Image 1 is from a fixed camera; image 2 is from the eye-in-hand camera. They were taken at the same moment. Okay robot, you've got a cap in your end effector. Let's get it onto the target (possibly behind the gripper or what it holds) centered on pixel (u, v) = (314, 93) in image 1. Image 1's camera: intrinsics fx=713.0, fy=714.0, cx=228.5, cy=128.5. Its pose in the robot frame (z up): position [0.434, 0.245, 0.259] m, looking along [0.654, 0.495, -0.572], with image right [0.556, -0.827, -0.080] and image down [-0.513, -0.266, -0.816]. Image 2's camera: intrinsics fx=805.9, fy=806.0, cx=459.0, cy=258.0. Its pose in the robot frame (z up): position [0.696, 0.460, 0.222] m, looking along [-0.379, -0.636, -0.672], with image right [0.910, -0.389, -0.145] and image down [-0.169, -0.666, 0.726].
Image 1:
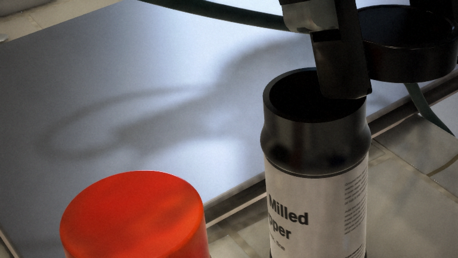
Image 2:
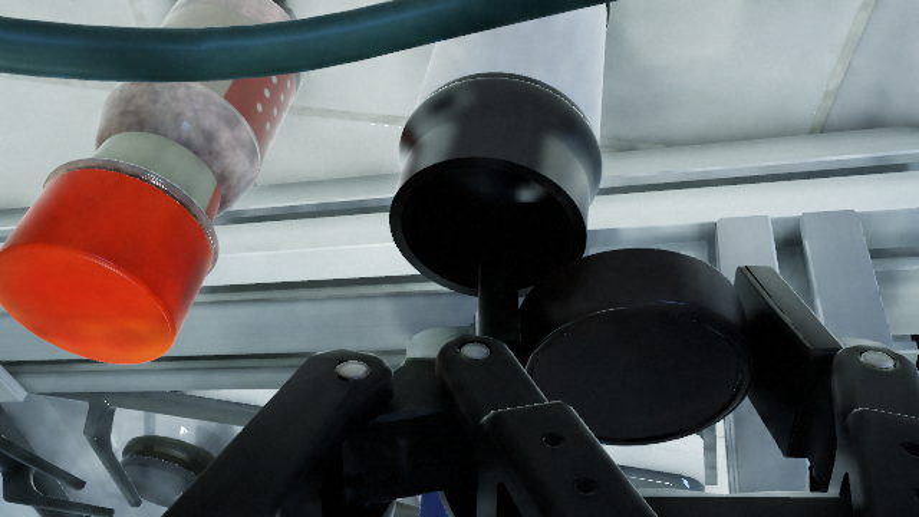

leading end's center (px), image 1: (395, 58)
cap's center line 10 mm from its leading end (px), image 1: (398, 33)
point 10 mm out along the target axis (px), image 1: (313, 70)
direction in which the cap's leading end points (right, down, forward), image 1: [0.02, 0.87, 0.50]
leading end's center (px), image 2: (627, 327)
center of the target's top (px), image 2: (486, 234)
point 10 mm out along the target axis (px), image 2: (480, 271)
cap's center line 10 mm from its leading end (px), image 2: (632, 367)
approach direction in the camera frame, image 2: [0.15, -0.73, 0.67]
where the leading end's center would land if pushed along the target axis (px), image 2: (627, 291)
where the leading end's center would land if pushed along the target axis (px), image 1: (394, 79)
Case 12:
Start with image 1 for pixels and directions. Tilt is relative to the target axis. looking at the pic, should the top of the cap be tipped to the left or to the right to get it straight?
left
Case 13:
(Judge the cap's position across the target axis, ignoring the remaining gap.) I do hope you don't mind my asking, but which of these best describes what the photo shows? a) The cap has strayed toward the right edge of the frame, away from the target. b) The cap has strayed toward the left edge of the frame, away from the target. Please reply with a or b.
a
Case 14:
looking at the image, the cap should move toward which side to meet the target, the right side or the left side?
the left side
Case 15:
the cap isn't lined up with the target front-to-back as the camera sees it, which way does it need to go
forward, toward the camera
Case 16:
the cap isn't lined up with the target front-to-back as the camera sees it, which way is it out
back, away from the camera
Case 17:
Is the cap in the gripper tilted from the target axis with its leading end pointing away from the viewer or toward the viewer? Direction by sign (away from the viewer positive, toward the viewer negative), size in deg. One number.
-5.8
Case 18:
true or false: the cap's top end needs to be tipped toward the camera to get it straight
true
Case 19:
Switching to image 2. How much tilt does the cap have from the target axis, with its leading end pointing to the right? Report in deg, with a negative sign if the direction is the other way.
-5.7
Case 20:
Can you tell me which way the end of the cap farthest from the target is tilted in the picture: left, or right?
Right
